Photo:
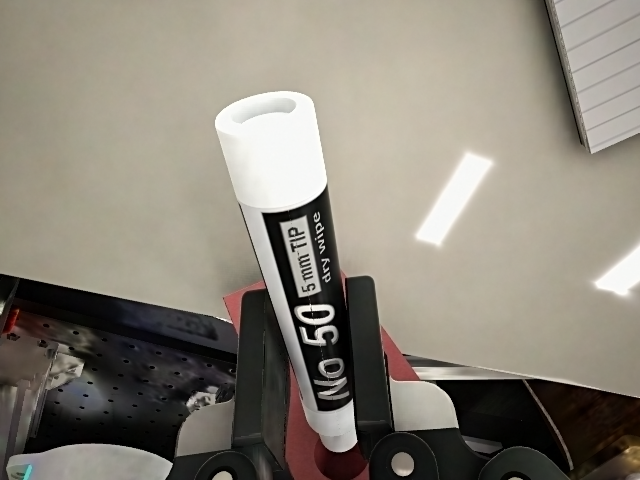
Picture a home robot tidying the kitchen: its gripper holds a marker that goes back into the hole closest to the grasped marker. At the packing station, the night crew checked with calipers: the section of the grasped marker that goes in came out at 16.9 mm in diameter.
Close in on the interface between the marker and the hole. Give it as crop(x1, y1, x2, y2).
crop(230, 260, 450, 480)
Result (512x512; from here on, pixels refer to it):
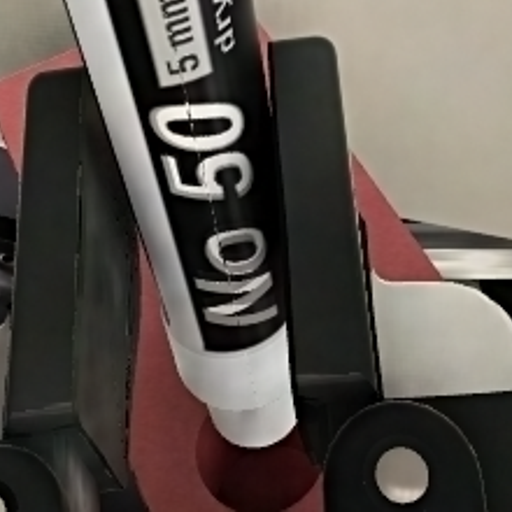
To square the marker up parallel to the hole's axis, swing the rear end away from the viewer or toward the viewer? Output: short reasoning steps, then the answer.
If it were straight, the marker would be seen about 28° from end-on
It's seen about 32° from end-on
Its rear end leans 32 - 28 = 4° away from the viewer, so its leading end points toward the viewer
So: toward
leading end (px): [255, 404]
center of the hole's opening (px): [260, 447]
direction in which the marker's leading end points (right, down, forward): [0.15, 0.79, 0.59]
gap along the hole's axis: 10.5 mm
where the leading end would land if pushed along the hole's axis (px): [265, 442]
